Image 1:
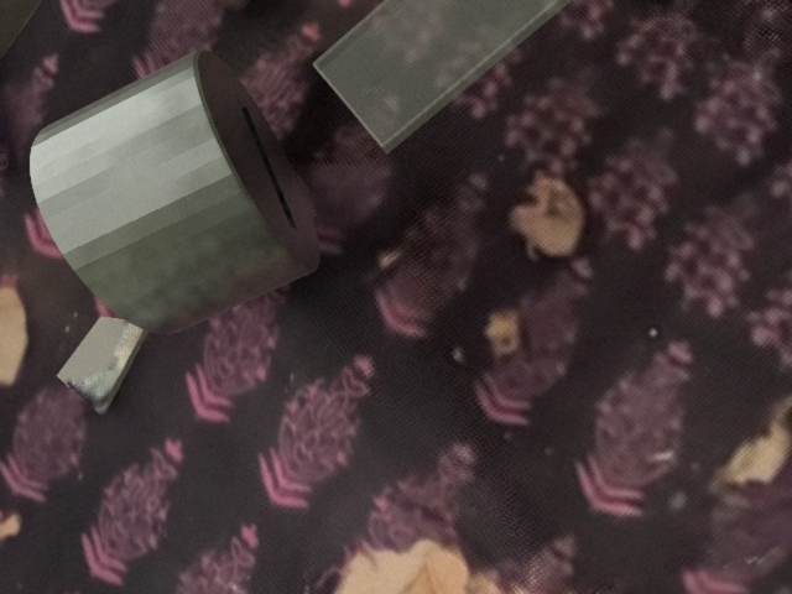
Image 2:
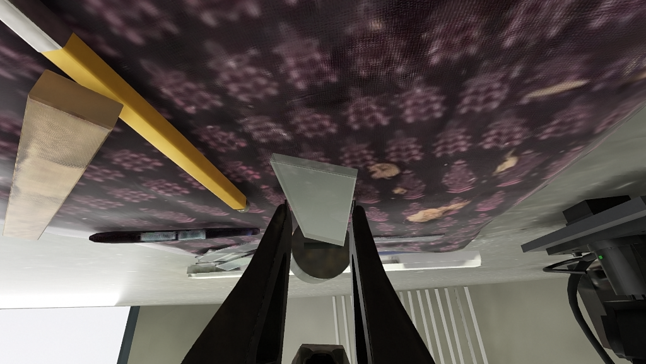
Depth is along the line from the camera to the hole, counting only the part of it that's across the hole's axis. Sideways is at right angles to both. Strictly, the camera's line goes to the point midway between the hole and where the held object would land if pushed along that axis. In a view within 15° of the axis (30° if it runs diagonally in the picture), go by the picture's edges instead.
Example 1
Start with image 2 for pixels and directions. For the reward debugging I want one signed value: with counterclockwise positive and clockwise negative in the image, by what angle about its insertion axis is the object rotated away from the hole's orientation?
-17°
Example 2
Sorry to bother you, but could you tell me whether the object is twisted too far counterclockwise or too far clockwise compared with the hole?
Clockwise
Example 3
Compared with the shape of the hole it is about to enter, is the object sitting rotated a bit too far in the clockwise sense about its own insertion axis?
Yes
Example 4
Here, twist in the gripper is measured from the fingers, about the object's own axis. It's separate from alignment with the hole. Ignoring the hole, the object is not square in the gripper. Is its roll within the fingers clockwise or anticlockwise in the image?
Clockwise
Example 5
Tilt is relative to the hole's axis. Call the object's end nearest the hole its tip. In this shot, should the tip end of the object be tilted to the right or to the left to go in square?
It should be tilted to the left.
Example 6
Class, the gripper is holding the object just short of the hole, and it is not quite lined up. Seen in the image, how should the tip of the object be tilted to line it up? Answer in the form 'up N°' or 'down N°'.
down 2°
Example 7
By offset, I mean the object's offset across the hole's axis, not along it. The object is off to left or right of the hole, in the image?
Left
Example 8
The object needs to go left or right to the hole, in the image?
Right
